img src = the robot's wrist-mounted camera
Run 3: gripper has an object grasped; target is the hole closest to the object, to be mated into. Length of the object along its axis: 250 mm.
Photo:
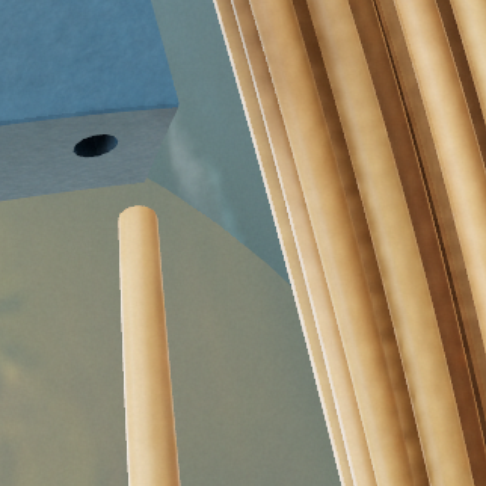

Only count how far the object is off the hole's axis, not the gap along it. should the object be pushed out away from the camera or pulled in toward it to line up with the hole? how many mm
pushed out away from the camera, 4.9 mm

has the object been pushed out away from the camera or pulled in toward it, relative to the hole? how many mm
pulled in toward the camera, 4.9 mm

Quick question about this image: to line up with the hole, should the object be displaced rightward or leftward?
It should be displaced leftward.

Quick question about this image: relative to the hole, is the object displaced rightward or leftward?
It's displaced rightward.

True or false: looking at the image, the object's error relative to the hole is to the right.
True

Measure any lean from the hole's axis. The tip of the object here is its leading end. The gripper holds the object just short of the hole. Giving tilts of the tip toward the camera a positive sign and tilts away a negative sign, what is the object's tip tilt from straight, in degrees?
-17°

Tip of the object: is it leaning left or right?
Right.
